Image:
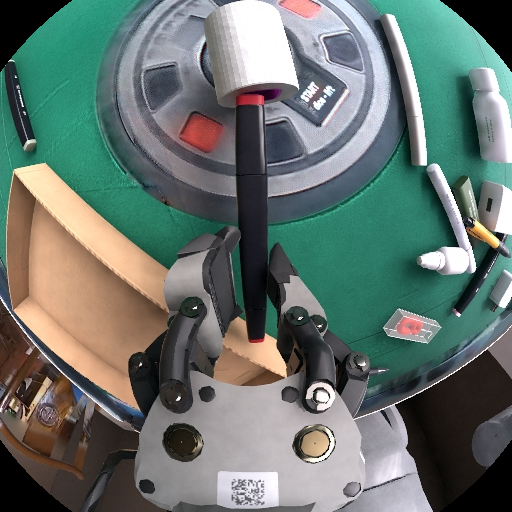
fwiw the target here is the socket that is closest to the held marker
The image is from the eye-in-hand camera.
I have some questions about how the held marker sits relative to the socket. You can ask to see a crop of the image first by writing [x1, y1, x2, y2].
[170, 50, 300, 180]
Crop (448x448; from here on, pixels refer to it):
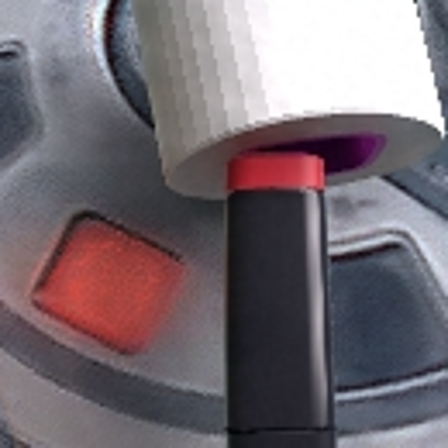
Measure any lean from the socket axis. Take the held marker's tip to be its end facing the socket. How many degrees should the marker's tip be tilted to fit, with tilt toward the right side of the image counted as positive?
-9°
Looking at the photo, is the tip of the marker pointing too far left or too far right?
It's pointing too far right.
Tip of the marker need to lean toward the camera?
No
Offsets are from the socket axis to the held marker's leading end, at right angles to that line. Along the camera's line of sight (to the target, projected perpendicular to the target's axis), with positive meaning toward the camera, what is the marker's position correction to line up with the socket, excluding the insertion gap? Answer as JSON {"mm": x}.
{"mm": -7}
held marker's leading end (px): (273, 160)
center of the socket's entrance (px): (306, 160)
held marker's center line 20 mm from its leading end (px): (276, 301)
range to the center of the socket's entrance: 11.3 cm
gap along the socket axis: 1 mm
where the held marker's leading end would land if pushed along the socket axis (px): (271, 152)
